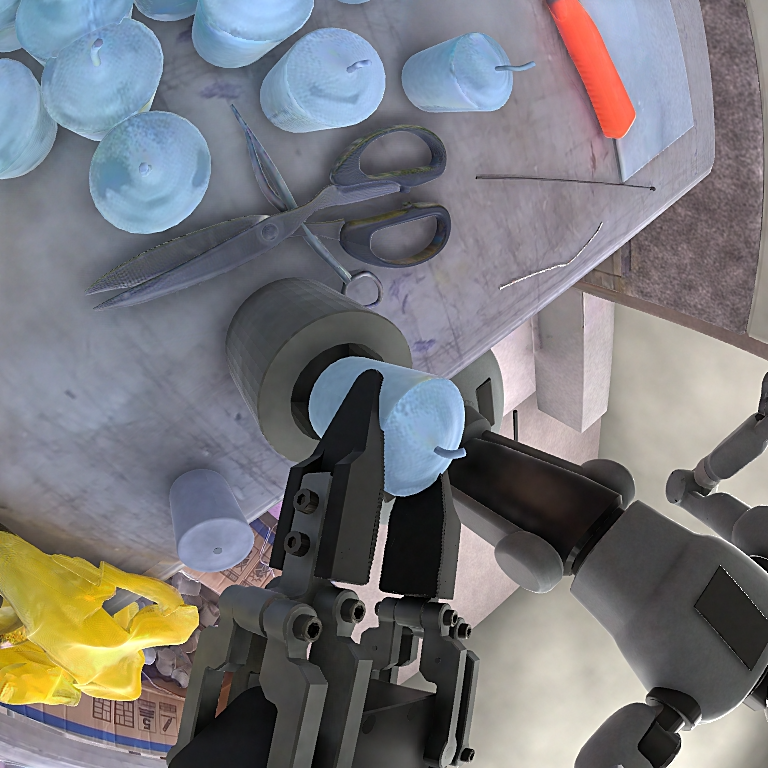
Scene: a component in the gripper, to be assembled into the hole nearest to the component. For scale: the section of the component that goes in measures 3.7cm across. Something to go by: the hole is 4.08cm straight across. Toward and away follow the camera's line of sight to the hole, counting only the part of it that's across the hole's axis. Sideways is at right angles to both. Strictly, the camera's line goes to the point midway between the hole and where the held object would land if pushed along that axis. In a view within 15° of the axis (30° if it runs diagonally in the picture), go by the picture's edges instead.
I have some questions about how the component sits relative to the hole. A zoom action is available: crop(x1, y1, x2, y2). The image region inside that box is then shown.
crop(200, 270, 480, 550)
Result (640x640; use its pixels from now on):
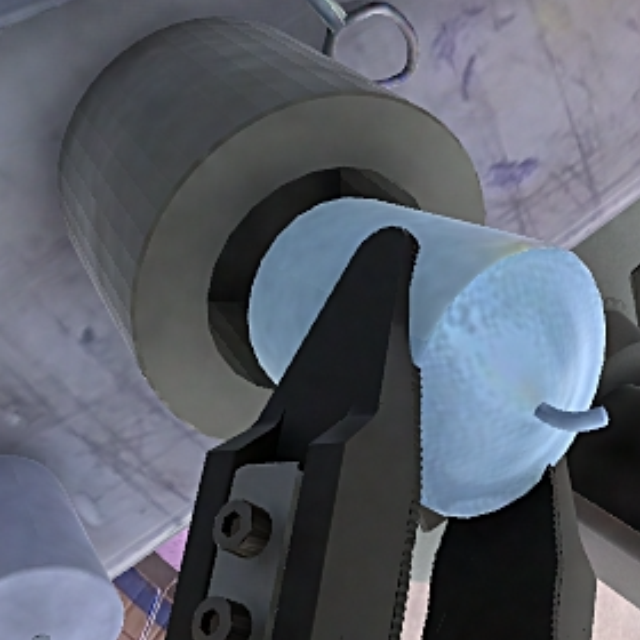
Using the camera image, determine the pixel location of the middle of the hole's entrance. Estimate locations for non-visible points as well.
(324, 285)
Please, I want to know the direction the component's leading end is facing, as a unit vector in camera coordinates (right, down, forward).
[-0.64, -0.26, 0.72]
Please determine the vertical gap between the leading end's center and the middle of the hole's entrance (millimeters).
3.6 mm
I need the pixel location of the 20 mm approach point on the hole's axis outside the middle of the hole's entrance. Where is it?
(386, 346)
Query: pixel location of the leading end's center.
(334, 297)
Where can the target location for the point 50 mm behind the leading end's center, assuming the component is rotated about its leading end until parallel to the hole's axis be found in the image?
(524, 482)
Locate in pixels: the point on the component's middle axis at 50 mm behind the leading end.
(569, 414)
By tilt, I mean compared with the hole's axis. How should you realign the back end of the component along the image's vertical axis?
Tilt it down
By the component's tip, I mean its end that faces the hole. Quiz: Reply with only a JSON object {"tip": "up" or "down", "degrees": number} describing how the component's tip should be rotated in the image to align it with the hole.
{"tip": "up", "degrees": 11.3}
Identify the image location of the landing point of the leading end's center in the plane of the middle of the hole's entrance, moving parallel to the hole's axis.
(323, 287)
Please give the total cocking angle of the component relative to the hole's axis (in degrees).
11.6°
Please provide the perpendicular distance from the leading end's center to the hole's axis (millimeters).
0.4 mm
